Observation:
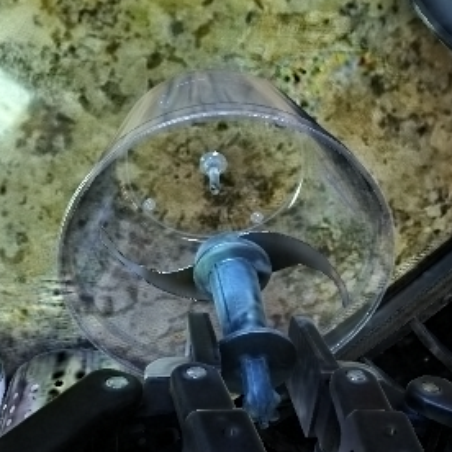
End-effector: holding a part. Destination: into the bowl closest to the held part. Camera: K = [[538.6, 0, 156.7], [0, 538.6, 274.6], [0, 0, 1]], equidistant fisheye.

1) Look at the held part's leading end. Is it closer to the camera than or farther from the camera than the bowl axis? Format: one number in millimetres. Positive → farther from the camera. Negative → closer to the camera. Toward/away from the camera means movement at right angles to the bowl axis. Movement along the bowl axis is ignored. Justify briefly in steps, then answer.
Leading end at (230, 258), bowl at (228, 275)
Gap along the axis ≈ 2.2 mm
Pushed straight in, it lands at (229, 255)
Its miss has a component of 19.5 px closer to the camera
Scale that way ≈ 2.06 px/mm
Offset = 19.5 / 2.06 = 9.5 mm
=> -9.5
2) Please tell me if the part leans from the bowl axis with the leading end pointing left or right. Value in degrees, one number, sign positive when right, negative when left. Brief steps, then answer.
Leading end at (230, 258)
50 mm back along its center line: (245, 352)
If it were straight, that would be at (243, 353)
The difference has a component of 1.8 px right
At about 3.23 px/mm, that's 1.8 / 3.23 = 0.6 mm
Its tail end leans asin(0.6 / 50) = 1° that way, so its leading end points left
=> -1
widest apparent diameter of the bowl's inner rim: 326 px
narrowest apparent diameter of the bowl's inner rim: 264 px
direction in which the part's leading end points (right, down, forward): [0.01, -0.60, 0.80]
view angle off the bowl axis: 38 deg
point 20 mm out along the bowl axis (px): (233, 308)
